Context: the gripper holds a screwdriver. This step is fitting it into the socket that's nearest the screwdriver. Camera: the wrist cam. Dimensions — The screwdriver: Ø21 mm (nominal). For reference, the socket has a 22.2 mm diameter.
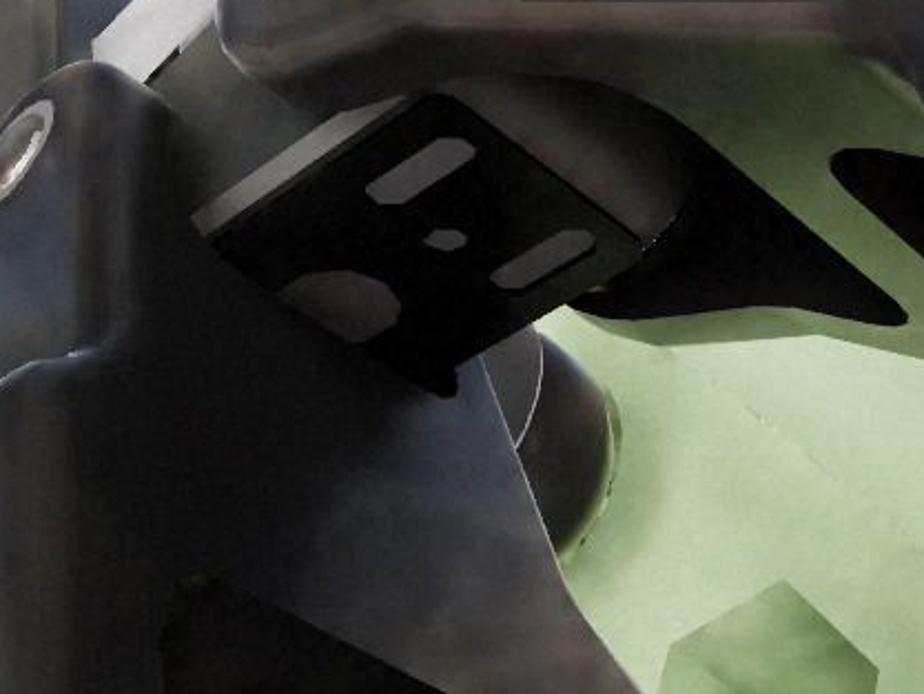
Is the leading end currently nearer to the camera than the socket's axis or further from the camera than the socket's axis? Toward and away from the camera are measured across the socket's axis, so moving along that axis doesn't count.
Nearer
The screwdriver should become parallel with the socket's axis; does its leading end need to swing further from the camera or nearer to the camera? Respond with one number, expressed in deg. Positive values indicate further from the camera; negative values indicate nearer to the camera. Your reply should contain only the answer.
+3
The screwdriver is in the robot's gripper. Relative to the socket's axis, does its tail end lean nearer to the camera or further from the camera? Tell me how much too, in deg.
Further, 3°
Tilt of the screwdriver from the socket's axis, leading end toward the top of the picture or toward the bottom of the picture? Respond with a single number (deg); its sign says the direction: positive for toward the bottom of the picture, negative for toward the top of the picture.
0
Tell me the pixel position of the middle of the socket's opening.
[531, 480]
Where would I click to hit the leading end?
[559, 499]
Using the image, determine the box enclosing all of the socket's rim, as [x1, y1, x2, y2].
[446, 370, 622, 601]
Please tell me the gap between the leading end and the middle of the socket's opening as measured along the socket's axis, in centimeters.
0.20 cm
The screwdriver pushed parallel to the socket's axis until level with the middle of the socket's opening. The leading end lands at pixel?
[574, 510]
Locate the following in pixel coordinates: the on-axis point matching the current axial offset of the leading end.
[516, 469]
